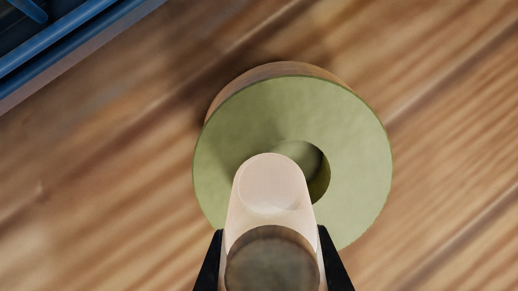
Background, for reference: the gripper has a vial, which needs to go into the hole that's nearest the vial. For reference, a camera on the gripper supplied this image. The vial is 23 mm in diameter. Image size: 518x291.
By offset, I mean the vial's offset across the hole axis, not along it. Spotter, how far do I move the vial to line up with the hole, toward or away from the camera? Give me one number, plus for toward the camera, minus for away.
+1.2 mm
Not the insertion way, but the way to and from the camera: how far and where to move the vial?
1.2 mm closer to the camera
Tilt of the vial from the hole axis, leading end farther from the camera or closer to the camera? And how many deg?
1° farther
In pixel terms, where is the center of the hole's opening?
(292, 175)
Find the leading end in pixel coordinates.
(269, 185)
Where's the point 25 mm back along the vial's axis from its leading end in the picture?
(270, 221)
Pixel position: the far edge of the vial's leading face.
(273, 217)
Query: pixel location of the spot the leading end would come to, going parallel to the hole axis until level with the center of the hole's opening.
(269, 181)
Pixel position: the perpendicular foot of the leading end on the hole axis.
(293, 179)
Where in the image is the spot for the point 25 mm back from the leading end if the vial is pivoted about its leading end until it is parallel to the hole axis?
(271, 222)
